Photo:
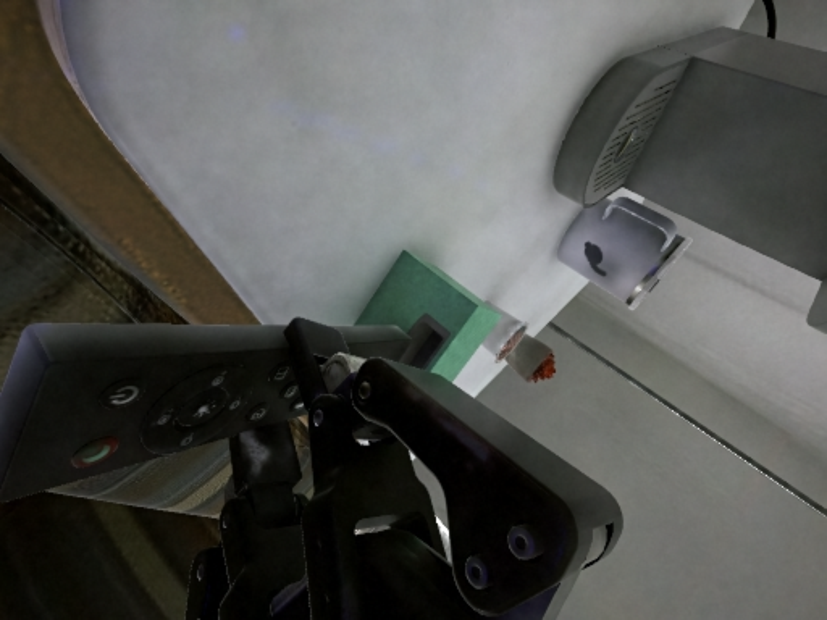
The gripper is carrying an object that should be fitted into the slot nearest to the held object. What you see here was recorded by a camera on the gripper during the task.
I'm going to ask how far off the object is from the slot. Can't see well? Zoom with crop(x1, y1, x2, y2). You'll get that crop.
crop(110, 130, 560, 580)
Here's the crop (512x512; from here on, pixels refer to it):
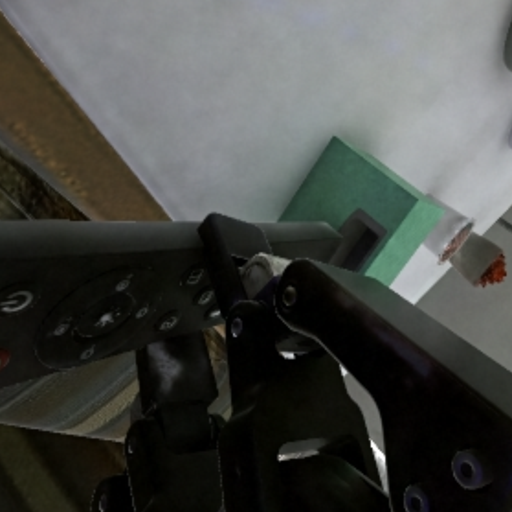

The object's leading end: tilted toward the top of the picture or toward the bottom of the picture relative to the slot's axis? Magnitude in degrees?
4 degrees up

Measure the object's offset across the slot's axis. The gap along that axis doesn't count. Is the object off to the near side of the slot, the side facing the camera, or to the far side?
far

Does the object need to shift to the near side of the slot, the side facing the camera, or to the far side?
near

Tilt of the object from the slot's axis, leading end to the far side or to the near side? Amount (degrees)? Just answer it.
1 degree to the far side

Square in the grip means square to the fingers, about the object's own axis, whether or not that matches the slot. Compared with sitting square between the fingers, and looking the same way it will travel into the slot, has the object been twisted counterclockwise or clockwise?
counterclockwise
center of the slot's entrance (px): (342, 258)
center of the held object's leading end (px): (314, 259)
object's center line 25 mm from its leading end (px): (285, 263)
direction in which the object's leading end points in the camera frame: [0.46, 0.04, 0.89]
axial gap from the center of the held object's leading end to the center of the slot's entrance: 2.0 mm
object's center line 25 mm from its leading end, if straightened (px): (284, 259)
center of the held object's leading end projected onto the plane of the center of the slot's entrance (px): (316, 259)
